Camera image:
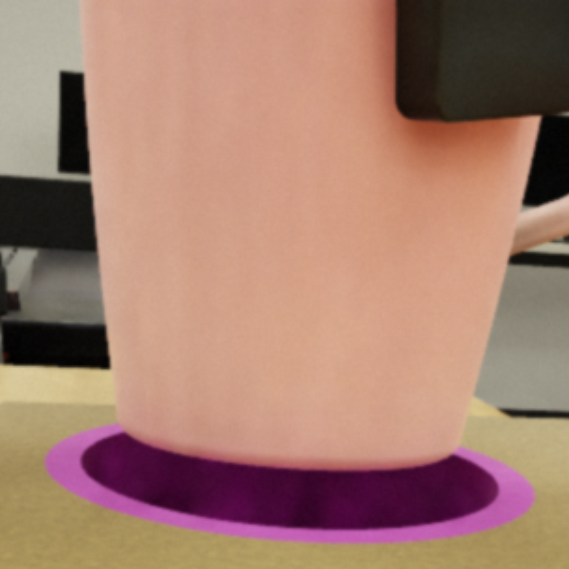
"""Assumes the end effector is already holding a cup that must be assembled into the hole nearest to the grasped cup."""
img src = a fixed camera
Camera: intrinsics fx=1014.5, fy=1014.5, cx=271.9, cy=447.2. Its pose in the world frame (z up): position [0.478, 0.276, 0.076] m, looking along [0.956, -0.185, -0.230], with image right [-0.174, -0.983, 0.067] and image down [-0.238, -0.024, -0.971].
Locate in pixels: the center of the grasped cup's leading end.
(287, 439)
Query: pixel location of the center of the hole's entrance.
(289, 465)
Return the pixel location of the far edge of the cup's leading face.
(289, 415)
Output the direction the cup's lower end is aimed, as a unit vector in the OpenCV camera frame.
[-0.07, 0.98, 0.17]
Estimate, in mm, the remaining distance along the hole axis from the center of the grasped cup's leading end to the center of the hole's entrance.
3.7 mm
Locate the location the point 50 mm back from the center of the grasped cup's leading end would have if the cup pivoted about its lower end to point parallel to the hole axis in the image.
(314, 61)
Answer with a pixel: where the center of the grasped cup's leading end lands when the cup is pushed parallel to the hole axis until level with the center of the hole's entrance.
(285, 464)
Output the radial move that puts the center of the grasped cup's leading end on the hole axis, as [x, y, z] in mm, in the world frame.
[-0.2, -0.5, 0.0]
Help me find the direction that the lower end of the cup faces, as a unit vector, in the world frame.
[-0.06, 0.01, -1.00]
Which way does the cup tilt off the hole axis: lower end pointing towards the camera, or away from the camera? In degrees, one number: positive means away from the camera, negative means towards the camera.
-3.3
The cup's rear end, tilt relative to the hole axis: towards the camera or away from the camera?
Away
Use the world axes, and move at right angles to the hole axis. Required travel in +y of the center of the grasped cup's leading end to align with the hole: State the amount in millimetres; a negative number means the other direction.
-0.5
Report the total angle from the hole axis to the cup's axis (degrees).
3.3°
